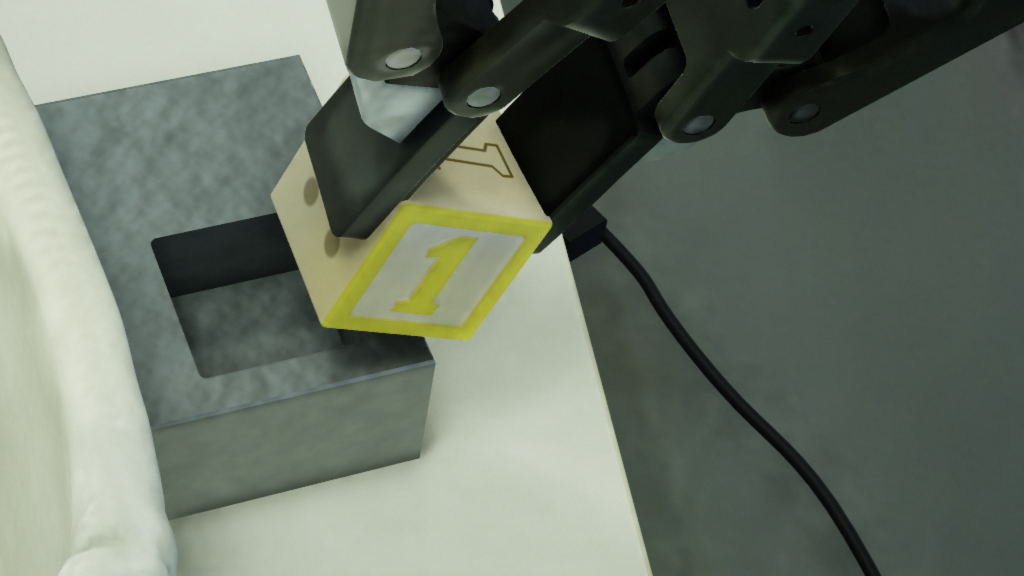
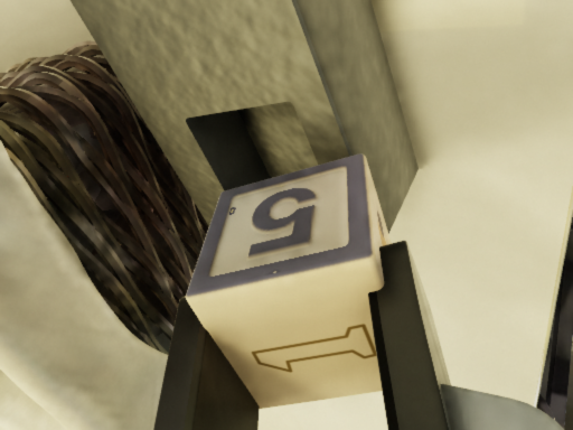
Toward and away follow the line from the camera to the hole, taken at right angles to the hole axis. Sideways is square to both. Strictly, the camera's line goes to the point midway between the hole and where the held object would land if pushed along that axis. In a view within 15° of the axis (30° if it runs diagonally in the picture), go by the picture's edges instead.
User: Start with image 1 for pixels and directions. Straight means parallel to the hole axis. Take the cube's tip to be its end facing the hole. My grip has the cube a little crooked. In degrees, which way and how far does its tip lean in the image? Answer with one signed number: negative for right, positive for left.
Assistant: 22°

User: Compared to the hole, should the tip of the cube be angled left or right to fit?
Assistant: Right.

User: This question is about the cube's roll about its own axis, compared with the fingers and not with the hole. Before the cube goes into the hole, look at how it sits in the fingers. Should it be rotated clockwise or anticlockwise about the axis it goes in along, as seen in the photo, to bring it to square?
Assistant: It should be rotated anticlockwise.

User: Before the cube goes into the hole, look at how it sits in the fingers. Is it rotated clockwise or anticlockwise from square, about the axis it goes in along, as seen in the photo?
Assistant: It's rotated clockwise from square.

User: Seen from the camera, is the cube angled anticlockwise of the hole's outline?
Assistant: No

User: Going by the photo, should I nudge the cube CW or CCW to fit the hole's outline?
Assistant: Nudge it 2° CCW.

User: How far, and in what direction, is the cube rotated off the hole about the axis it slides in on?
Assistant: 2 degrees clockwise

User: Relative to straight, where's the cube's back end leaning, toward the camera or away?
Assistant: It's leaning away from the camera.

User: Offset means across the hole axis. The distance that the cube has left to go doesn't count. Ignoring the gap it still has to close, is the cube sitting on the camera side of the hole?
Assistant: Yes

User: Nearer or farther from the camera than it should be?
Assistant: nearer

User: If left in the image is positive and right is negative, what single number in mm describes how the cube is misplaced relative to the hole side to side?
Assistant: -18.1 mm

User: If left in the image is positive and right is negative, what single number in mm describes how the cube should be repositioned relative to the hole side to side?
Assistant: +18.1 mm
